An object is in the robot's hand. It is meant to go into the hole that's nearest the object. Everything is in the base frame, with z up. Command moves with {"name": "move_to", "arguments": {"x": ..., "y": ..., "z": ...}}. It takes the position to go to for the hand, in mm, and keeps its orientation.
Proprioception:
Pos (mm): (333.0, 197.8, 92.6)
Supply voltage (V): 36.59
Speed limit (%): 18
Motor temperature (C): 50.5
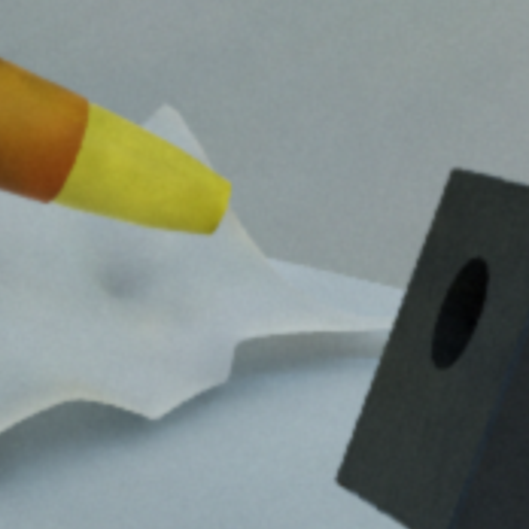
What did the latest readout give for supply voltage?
36.59 V
